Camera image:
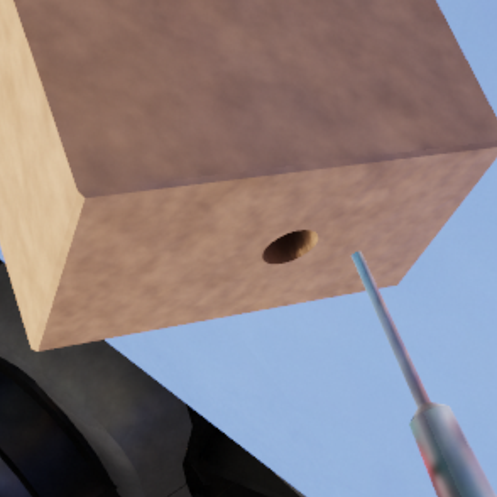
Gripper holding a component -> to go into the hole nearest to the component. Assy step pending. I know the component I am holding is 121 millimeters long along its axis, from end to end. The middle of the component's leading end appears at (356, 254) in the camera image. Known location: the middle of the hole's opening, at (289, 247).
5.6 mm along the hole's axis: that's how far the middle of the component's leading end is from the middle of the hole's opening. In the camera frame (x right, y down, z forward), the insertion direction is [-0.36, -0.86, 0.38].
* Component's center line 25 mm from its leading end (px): (453, 467)
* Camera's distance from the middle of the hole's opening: 12.8 cm
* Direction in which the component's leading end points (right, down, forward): [-0.37, -0.85, 0.38]
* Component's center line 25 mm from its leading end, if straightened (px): (450, 469)
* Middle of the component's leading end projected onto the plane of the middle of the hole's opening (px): (336, 210)
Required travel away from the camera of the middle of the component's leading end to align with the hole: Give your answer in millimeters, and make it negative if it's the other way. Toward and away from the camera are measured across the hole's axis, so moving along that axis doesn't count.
4
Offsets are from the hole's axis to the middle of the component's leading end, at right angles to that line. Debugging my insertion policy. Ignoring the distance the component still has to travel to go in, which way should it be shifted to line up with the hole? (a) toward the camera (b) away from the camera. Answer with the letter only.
b
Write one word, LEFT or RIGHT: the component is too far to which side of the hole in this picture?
RIGHT
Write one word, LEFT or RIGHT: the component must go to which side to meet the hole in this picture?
LEFT
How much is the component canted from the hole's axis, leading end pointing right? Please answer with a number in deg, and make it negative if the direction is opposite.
-0.8
